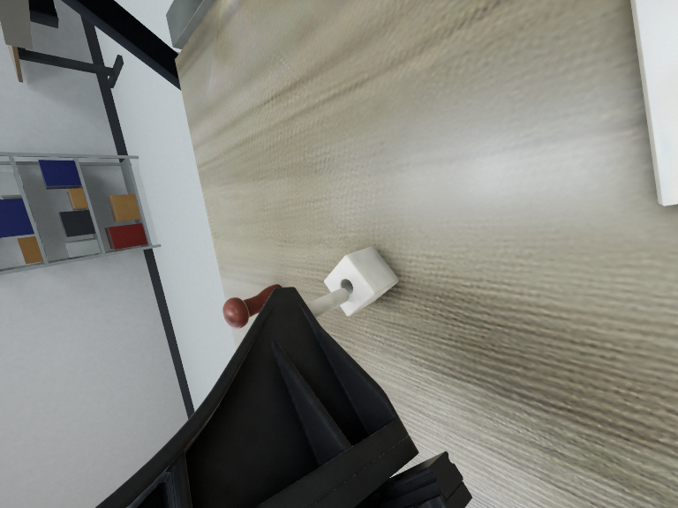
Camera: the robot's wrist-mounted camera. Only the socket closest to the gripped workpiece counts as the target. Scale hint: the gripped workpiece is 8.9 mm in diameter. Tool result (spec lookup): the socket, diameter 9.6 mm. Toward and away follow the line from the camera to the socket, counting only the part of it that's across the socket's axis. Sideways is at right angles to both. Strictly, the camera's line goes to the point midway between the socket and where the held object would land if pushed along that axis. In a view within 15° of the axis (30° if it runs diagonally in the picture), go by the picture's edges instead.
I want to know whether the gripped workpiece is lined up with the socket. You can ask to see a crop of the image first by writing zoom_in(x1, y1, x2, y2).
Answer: zoom_in(280, 240, 380, 340)
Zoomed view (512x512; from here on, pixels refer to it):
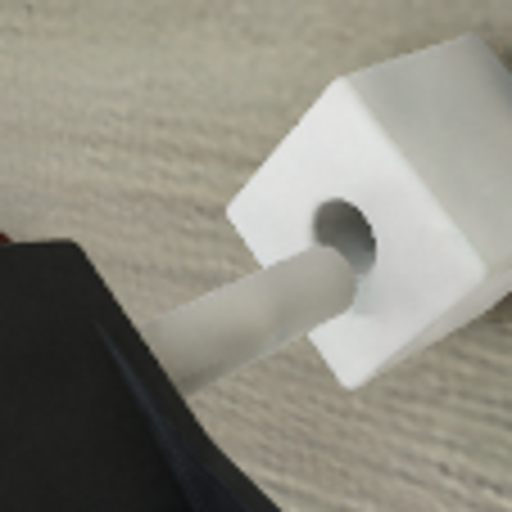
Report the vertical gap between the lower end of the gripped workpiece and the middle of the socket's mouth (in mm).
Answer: 2.6
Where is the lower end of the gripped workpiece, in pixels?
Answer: [327, 279]
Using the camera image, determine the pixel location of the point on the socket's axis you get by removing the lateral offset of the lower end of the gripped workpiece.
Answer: [326, 247]
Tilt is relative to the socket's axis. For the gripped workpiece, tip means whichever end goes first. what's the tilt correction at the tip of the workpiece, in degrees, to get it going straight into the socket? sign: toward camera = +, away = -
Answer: +6°
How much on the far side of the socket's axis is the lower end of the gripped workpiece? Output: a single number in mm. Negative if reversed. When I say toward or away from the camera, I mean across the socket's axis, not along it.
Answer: 2.2
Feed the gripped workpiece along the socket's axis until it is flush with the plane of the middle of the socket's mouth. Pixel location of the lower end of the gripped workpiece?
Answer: [341, 272]
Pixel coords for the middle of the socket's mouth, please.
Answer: [340, 240]
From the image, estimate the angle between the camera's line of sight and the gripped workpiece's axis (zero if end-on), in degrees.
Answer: 42
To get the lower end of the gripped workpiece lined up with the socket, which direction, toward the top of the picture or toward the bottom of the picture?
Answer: up
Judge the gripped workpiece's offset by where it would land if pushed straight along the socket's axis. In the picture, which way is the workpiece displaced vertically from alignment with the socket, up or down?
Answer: Down
